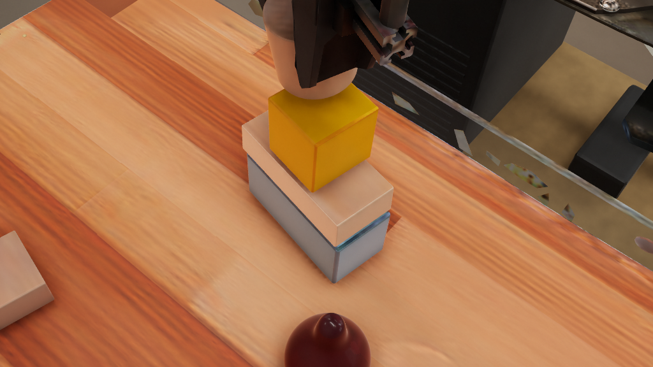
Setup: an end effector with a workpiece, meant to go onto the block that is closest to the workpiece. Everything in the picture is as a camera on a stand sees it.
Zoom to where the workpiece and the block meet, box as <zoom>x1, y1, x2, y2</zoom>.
<zoom>200, 0, 420, 220</zoom>
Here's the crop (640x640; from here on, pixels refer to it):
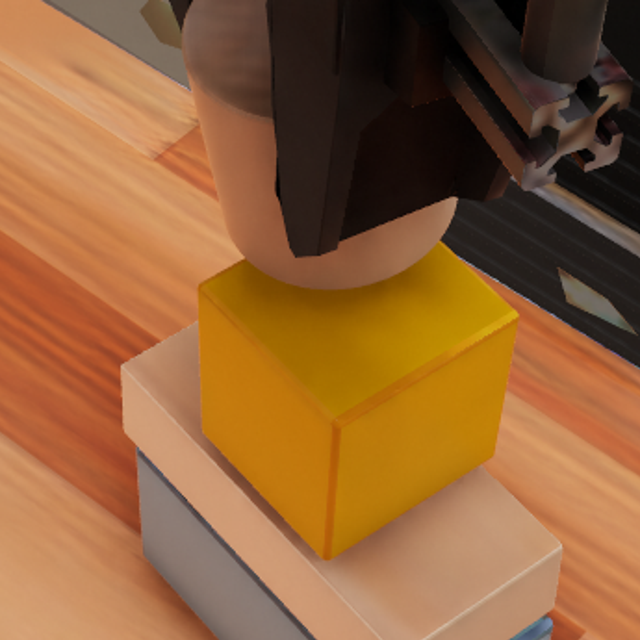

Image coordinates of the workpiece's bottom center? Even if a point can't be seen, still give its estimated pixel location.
(340, 198)

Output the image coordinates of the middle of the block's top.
(358, 297)

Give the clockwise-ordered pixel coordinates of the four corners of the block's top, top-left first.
(192, 282), (378, 178), (524, 312), (336, 427)

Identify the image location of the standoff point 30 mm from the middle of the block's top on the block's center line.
(369, 116)

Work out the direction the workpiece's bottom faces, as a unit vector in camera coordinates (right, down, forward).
[0.10, 0.51, 0.85]

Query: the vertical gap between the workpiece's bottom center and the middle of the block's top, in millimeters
5.4

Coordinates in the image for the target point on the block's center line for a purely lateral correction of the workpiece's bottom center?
(360, 267)

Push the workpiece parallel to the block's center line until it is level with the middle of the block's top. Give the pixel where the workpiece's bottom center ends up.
(339, 228)

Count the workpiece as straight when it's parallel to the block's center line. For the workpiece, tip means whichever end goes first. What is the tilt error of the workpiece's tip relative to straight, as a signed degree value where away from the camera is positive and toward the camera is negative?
+5°

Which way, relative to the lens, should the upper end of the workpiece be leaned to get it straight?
Away from the lens

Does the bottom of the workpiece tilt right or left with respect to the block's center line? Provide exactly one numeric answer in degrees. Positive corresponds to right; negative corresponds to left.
8

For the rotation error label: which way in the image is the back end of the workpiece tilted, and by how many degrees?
Left, 8°

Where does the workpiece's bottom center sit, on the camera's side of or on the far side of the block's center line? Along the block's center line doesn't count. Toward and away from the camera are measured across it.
far side
